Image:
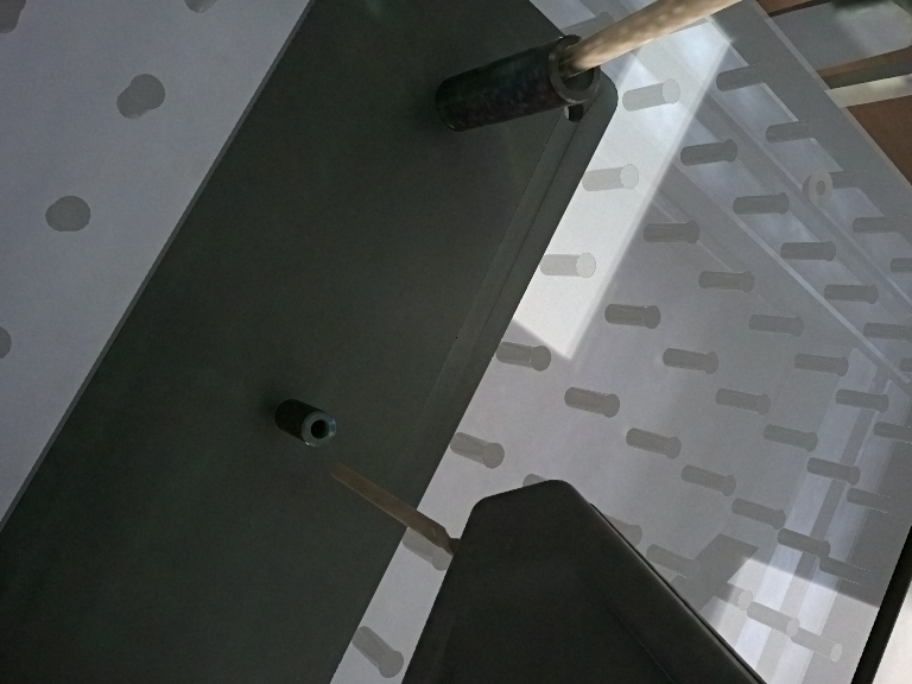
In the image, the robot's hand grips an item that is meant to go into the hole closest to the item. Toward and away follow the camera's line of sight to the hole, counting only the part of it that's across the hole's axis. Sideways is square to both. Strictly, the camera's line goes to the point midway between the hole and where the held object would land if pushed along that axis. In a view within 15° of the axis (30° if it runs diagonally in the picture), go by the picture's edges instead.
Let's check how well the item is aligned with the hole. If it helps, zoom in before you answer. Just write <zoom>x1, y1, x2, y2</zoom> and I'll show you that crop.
<zoom>210, 350, 470, 610</zoom>
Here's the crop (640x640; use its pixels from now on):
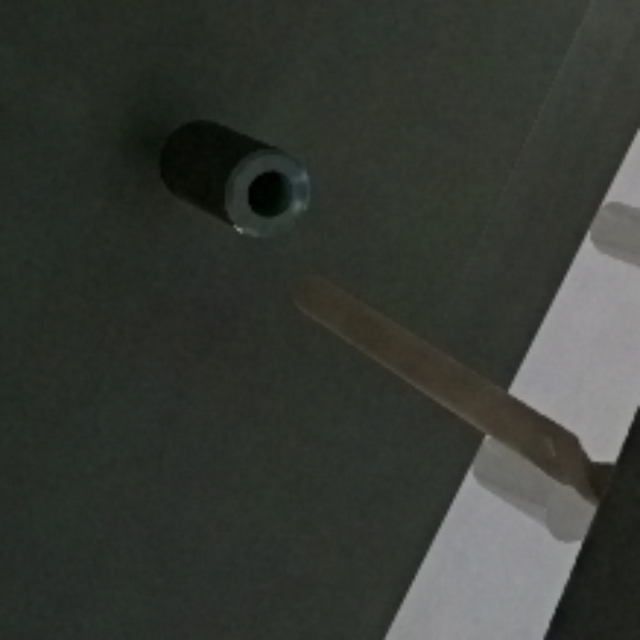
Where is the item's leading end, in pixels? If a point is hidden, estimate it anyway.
(309,292)
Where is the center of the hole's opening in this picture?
(270,194)
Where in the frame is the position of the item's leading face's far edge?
(324,299)
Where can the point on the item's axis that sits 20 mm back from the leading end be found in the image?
(459,389)
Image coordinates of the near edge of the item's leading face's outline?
(294,284)
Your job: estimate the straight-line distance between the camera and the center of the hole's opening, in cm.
15.1 cm
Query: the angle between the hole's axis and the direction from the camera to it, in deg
24
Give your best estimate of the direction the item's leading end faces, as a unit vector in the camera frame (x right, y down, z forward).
[-0.51, -0.12, 0.85]
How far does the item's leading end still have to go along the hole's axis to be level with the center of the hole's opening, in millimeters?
23.3 mm
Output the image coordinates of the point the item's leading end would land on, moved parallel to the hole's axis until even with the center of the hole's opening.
(178,220)
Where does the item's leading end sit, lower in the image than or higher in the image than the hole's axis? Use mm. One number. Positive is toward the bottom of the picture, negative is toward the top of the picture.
4.4
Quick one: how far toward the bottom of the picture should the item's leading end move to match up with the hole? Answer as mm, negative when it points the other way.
-4.4
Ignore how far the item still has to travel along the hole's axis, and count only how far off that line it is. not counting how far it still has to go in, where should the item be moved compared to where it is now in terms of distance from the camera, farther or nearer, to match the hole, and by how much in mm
farther, 5.2 mm
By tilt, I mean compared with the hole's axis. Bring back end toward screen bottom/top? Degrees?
Toward screen top, 2°
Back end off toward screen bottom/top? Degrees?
Toward screen bottom, 2°
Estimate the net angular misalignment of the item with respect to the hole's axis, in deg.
2
